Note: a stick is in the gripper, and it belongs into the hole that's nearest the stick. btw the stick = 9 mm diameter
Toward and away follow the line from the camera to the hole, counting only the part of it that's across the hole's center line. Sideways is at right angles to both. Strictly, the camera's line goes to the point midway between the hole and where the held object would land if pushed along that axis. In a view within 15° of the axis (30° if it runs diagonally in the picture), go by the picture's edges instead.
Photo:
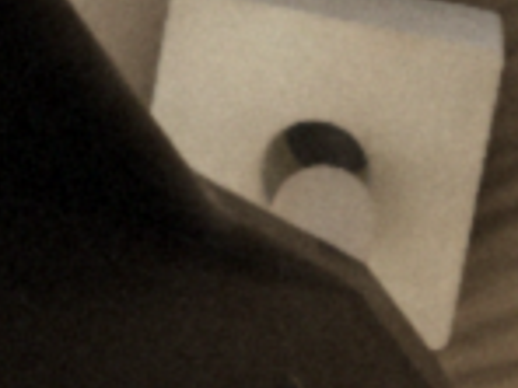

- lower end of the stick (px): (324, 213)
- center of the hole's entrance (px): (314, 174)
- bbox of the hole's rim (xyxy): [260, 122, 368, 225]
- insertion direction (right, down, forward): [0.07, -0.25, 0.97]
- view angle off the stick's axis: 21.7 degrees
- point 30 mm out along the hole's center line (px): (251, 320)
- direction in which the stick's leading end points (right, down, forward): [0.05, -0.26, 0.97]
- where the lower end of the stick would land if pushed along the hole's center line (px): (327, 204)

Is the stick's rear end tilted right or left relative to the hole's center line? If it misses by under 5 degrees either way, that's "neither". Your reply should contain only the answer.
neither

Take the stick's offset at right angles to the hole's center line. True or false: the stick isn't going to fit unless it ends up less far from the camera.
True

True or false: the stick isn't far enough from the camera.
False

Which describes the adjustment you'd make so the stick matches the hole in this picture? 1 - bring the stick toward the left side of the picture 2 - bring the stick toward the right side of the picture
1
